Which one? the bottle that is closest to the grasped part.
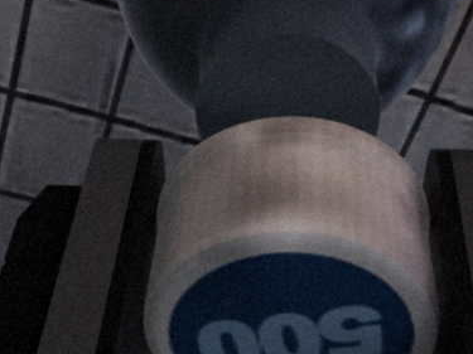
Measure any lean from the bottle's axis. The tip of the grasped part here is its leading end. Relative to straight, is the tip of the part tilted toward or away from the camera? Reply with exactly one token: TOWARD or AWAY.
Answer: TOWARD
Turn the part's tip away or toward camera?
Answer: away
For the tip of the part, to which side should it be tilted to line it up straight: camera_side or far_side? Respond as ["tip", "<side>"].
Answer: ["tip", "far_side"]
